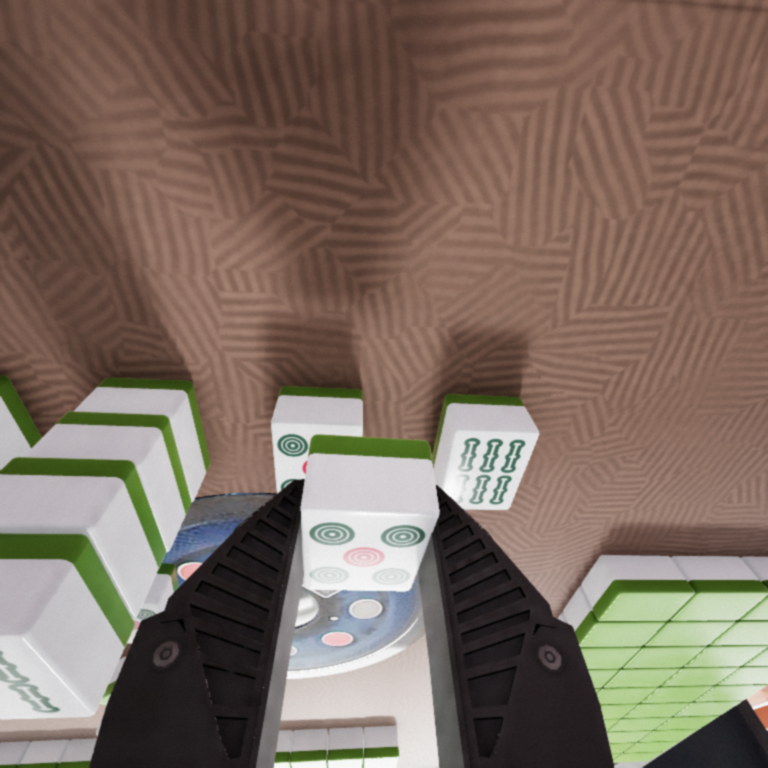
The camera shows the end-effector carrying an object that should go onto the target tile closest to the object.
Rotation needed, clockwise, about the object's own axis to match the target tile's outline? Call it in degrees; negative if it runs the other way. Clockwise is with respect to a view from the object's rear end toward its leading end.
-1
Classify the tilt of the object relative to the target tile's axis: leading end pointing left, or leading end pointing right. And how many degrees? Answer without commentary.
Right, 1°
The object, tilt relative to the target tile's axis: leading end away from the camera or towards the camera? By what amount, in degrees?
Towards, 7°
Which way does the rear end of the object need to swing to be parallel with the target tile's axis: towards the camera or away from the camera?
Towards
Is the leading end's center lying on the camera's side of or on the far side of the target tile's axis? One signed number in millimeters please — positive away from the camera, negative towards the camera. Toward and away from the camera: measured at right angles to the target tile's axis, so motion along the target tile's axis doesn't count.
-21.2
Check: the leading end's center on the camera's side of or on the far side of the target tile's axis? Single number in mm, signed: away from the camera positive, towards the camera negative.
-21.2
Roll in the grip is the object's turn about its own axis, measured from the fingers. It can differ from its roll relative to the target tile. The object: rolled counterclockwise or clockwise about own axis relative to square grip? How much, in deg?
Clockwise, 2°
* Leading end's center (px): (364, 484)
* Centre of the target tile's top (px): (317, 468)
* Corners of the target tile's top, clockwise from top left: (269, 421), (363, 424), (356, 508), (277, 506)
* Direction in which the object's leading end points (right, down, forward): [-0.03, -0.66, 0.76]
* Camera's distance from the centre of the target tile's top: 17.1 cm
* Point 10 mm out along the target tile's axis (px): (314, 487)
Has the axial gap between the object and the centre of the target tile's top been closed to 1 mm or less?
No
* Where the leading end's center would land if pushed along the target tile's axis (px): (364, 432)
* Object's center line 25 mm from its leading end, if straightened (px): (365, 551)
